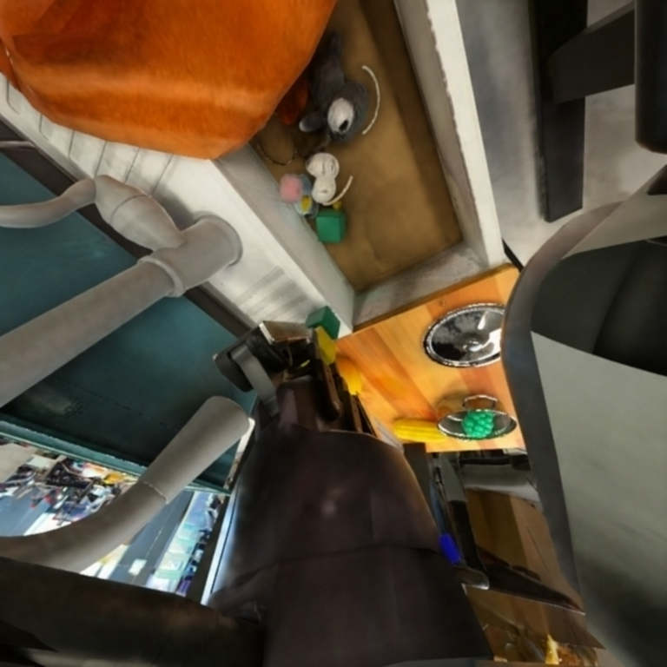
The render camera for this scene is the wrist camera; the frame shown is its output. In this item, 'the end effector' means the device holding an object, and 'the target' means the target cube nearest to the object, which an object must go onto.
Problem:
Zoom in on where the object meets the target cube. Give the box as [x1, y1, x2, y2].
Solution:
[280, 280, 380, 380]
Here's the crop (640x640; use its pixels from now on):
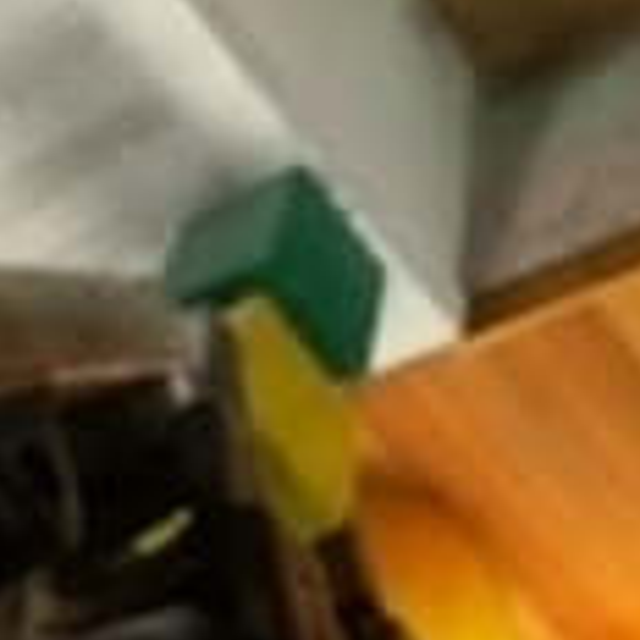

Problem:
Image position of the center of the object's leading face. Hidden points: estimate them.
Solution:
(241, 395)

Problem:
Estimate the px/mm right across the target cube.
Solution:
5.9

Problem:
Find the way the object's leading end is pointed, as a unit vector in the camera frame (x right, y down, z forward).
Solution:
[0.08, -0.52, 0.85]

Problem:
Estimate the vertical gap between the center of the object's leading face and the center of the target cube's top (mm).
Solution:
10.8 mm

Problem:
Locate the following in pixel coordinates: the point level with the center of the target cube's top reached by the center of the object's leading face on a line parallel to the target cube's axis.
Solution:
(254, 350)

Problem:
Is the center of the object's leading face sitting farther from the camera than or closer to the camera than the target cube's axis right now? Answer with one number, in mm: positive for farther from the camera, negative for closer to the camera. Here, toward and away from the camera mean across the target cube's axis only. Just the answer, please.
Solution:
-0.1

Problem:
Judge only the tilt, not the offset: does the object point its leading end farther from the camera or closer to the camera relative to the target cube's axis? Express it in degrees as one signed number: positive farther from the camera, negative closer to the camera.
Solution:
12.7

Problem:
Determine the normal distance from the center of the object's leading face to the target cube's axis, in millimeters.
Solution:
0.1 mm
